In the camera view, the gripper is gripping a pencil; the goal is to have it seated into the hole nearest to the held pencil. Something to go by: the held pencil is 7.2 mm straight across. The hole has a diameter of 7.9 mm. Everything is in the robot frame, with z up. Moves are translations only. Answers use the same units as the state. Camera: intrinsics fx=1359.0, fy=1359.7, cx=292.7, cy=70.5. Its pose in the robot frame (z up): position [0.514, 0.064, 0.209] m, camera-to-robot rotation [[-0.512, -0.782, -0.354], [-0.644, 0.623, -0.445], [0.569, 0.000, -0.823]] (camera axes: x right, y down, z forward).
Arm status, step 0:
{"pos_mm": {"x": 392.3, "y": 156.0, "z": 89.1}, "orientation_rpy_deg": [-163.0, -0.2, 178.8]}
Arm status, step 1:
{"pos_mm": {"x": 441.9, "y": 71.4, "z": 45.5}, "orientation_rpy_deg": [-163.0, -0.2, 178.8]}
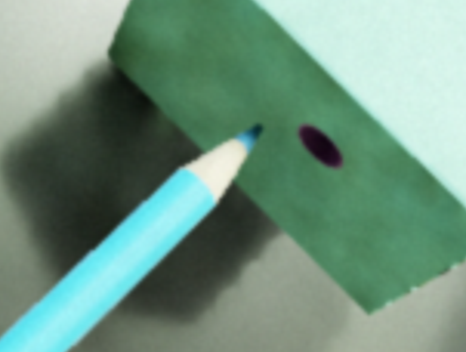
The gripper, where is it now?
{"x": 441.9, "y": 71.4, "z": 45.5}
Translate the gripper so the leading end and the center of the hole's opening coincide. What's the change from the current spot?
{"x": -6.7, "y": -3.5, "z": 5.2}
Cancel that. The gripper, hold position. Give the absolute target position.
{"x": 441.9, "y": 71.4, "z": 45.5}
